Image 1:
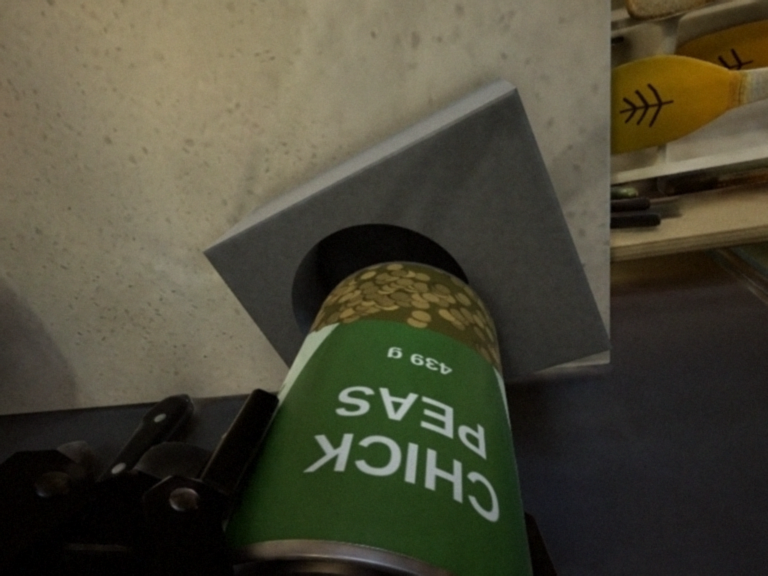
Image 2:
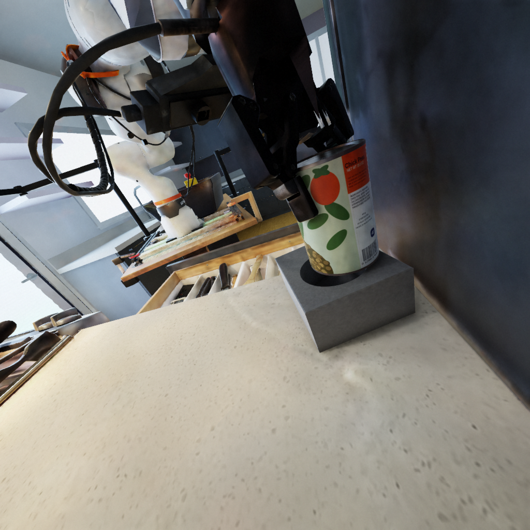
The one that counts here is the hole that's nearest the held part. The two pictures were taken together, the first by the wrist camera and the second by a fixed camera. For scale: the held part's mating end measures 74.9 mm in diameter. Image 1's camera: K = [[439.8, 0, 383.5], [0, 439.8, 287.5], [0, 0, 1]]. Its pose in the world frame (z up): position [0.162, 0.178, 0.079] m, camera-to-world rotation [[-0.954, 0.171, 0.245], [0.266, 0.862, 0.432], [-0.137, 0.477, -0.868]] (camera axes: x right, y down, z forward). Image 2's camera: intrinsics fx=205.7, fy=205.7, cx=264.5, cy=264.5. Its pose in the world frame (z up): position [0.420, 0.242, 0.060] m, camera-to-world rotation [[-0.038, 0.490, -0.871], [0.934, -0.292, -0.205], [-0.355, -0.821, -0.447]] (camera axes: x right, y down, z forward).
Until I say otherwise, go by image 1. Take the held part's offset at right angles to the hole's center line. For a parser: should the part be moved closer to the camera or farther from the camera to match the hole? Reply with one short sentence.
It should be moved closer to the camera.
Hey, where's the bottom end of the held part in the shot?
(404,341)
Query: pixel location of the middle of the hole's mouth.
(380,310)
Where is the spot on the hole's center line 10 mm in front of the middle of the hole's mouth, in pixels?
(377,323)
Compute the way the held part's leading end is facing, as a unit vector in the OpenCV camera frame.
[0.14, -0.48, 0.87]
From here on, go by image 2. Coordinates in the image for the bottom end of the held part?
(342,256)
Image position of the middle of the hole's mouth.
(331,265)
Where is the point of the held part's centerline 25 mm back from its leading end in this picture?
(338,238)
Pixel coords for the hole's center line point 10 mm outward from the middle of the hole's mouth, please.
(330,258)
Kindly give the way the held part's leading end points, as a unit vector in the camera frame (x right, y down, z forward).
[0.35, 0.82, 0.45]
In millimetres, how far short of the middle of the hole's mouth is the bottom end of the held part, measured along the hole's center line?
2.9 mm
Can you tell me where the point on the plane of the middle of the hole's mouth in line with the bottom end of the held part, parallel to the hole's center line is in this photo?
(343,258)
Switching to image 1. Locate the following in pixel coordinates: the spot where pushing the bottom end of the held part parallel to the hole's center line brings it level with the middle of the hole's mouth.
(405,337)
